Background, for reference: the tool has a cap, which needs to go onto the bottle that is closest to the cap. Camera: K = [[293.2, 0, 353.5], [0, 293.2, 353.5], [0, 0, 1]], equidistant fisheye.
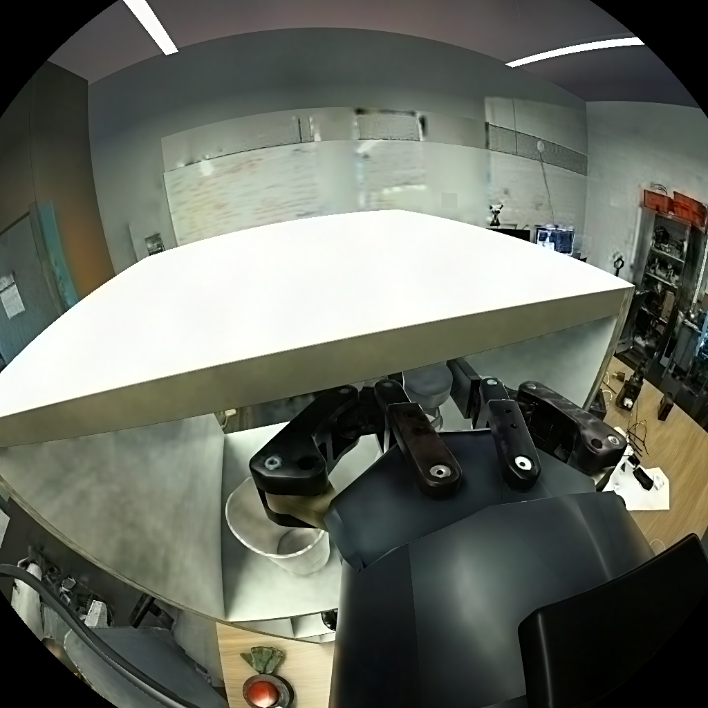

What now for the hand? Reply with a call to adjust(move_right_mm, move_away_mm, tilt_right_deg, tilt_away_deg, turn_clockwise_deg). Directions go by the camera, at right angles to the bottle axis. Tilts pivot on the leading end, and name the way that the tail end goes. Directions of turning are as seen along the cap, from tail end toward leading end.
adjust(-0.2, 4.5, -3, 10, 0)

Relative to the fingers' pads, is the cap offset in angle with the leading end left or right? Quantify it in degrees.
right, 2 deg

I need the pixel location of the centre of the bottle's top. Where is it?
[423, 411]

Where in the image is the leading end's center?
[425, 388]

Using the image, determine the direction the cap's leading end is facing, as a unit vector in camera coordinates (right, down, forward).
[0.07, 0.73, 0.68]

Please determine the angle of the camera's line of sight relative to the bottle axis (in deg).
46 deg

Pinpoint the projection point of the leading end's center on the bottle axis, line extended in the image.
[425, 383]

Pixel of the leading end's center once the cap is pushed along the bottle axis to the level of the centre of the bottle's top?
[423, 416]

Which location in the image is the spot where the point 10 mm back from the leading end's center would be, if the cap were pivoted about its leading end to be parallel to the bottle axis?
[427, 374]
